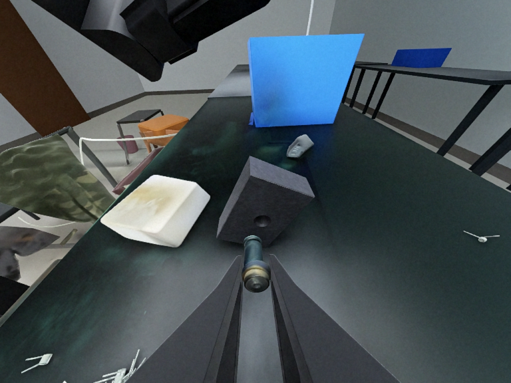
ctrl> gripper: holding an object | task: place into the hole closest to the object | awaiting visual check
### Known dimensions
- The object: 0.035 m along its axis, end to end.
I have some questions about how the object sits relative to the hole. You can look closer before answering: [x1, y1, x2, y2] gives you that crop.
[170, 170, 320, 320]
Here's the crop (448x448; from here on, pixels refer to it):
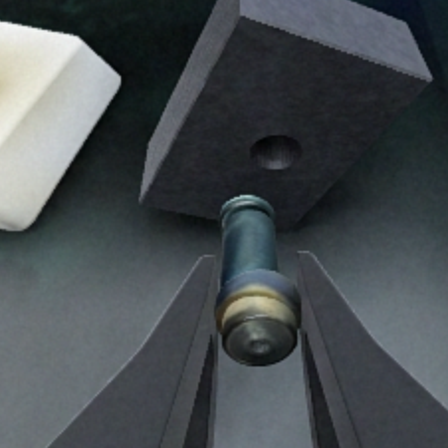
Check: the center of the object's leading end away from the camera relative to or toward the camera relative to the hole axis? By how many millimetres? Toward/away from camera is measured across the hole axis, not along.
3.3 mm toward
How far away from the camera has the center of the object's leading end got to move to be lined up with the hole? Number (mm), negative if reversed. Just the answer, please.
3.3
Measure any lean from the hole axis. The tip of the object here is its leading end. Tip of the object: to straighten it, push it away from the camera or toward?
Toward
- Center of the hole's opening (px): (276, 152)
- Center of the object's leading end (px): (247, 216)
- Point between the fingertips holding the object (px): (257, 275)
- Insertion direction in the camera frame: [-0.04, -0.66, 0.75]
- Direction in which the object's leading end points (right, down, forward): [-0.04, -0.42, 0.91]
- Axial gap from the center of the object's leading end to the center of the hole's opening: 22.2 mm
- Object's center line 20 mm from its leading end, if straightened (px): (249, 296)
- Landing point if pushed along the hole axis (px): (244, 148)
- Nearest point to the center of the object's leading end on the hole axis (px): (282, 220)
